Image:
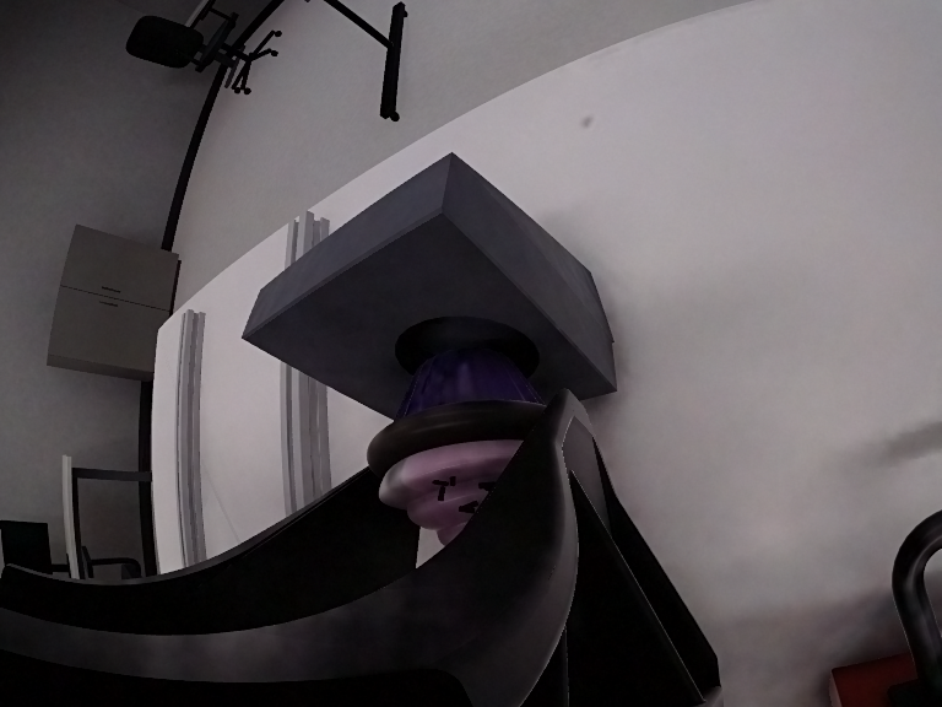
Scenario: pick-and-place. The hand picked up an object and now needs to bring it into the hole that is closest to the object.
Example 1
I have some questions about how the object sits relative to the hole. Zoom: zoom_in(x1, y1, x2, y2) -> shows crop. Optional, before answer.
zoom_in(320, 280, 620, 580)
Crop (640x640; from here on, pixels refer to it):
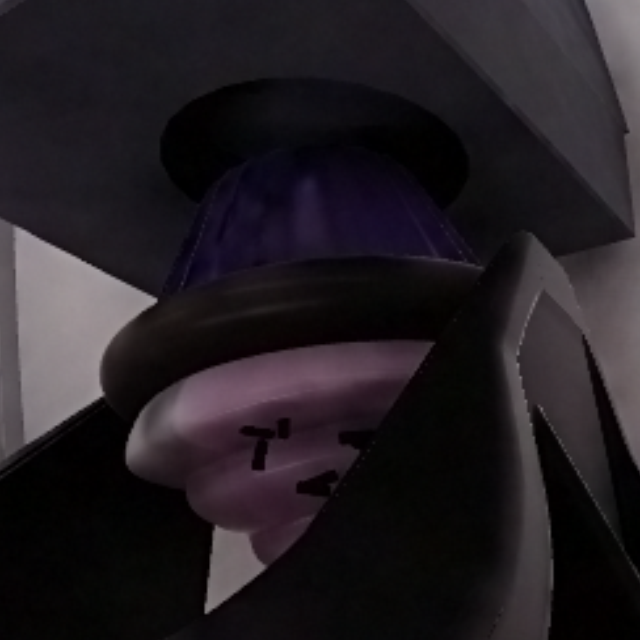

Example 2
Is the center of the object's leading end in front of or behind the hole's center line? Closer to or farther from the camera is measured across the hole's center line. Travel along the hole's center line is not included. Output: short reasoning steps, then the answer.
Leading end at [308, 198], hole at [313, 169]
Gap along the axis ≈ 2.4 mm
Pushed straight in, it lands at [310, 183]
Its miss has a component of 14.0 px away from the viewer
Scale that way ≈ 3.73 px/mm
Offset = 14.0 / 3.73 = 3.8 mm
=> behind

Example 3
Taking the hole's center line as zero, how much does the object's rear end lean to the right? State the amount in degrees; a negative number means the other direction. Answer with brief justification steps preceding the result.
Leading end at [308, 198]
30 mm back along its center line: [334, 410]
If it were straight, that would be at [290, 411]
The difference has a component of 43.5 px to the right
At about 8.25 px/mm, that's 43.5 / 8.25 = 5.3 mm
Its rear end leans asin(5.3 / 30) = 10° that way, so its leading end points to the left
=> 10

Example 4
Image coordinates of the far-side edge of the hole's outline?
[307, 238]

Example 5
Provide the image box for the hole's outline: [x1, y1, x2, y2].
[159, 76, 468, 238]

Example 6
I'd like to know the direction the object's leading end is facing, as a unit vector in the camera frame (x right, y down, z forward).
[-0.11, -0.84, 0.53]

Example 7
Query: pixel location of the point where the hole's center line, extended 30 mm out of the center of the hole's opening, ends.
[295, 384]

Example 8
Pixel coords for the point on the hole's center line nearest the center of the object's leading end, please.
[311, 184]
